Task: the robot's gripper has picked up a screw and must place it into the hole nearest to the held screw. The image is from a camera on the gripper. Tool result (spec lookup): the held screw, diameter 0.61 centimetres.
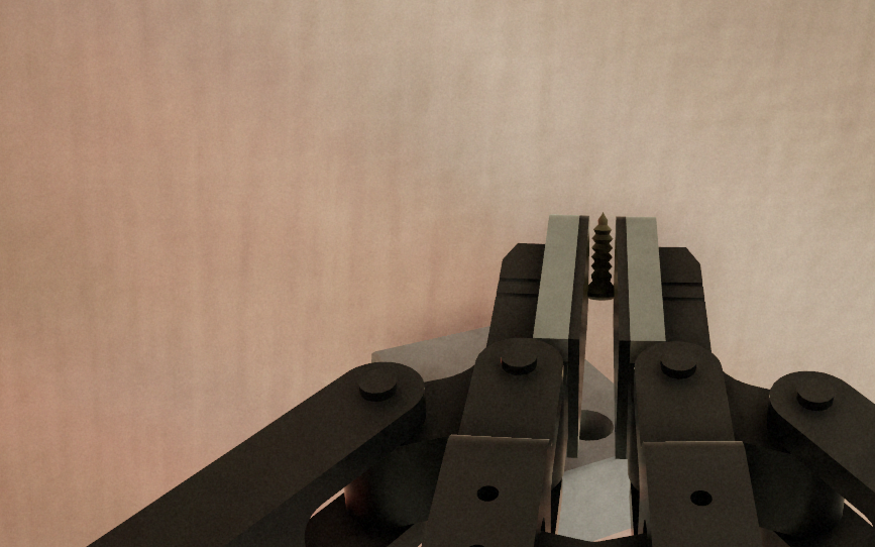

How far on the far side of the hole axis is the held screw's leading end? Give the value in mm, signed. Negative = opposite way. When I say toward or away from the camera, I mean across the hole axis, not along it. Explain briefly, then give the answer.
Leading end at (600, 298), hole at (586, 424)
Gap along the axis ≈ 24.1 mm
Pushed straight in, it lands at (588, 418)
Its miss has a component of 6.3 px away from the camera
Scale that way ≈ 3.09 px/mm
Offset = 6.3 / 3.09 = 2.0 mm
Answer: 2.0
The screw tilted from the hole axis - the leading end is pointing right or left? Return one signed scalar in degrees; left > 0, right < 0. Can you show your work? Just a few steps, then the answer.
Leading end at (600, 298)
10 mm back along its center line: (602, 240)
If it were straight, that would be at (606, 245)
The difference has a component of 4.5 px left
At about 5.89 px/mm, that's 4.5 / 5.89 = 0.8 mm
Its back end leans asin(0.8 / 10) = 5° that way, so its leading end points right
Answer: -5
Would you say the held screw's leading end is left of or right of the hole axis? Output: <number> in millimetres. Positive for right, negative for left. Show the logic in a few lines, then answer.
Leading end at (600, 298), hole at (586, 424)
Gap along the axis ≈ 24.1 mm
Pushed straight in, it lands at (588, 418)
Its miss has a component of 1.1 px right
Scale that way ≈ 5.62 px/mm
Offset = 1.1 / 5.62 = 0.2 mm
Answer: 0.2
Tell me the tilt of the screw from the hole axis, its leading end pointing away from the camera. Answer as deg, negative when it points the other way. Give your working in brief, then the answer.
If it were straight, the screw would be seen about 63° from end-on
It's seen about 78° from end-on
Its back end leans 78 - 63 = 15° away from the camera, so its leading end points toward the camera
Answer: -15
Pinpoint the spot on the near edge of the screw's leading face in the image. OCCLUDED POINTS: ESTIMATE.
(600, 302)
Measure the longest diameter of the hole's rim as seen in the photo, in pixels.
56 px
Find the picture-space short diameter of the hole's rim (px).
30 px
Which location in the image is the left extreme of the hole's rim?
(558, 422)
